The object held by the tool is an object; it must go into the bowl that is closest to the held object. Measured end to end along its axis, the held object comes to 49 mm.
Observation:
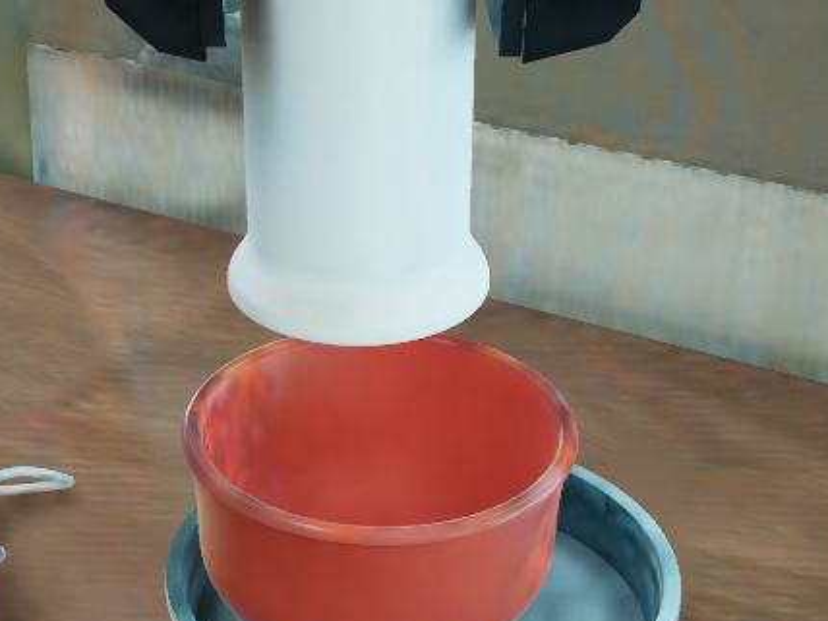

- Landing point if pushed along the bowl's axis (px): (355, 445)
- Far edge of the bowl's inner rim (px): (380, 332)
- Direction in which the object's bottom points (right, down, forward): [0.00, 0.85, 0.53]
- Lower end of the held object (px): (358, 282)
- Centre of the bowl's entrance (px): (379, 422)
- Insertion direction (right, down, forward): [-0.02, 0.84, 0.54]
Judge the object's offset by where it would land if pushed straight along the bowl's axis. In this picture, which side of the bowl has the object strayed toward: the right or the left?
It has strayed toward the left.
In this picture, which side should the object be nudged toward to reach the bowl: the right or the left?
It should be nudged toward the right.
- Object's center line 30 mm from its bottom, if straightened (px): (363, 34)
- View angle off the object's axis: 62 deg
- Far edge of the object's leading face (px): (360, 223)
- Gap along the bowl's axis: 21.6 mm
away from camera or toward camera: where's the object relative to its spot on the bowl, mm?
toward camera, 5.0 mm
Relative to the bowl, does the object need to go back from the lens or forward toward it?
Back from the lens, 5.0 mm.
